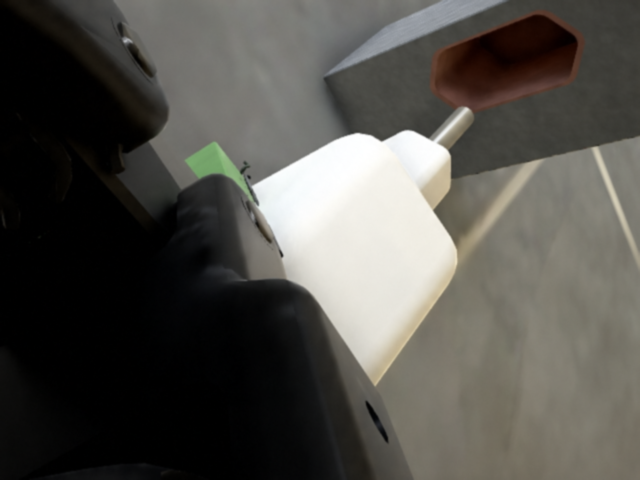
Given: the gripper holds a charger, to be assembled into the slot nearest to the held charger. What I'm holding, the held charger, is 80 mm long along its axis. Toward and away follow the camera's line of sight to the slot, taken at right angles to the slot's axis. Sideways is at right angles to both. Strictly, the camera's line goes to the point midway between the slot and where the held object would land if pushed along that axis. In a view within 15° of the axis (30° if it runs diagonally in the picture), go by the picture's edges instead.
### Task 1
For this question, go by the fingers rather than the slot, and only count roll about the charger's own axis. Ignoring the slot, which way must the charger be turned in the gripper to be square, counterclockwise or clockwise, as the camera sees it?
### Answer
It must be turned clockwise in the gripper.

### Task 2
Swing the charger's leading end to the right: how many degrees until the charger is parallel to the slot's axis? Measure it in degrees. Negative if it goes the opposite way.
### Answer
-1

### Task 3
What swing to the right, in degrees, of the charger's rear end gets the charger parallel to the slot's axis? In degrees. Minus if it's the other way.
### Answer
1

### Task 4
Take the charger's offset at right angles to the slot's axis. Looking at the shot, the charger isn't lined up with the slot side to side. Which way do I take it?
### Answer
Right

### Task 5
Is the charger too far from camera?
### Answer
Yes
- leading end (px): (428, 133)
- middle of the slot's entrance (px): (500, 66)
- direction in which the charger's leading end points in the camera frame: [0.54, -0.56, 0.62]
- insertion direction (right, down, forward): [0.53, -0.57, 0.63]
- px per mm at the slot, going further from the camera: 4.3
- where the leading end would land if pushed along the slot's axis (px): (478, 79)
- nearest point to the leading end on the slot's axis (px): (451, 120)
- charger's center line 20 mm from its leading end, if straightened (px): (378, 188)
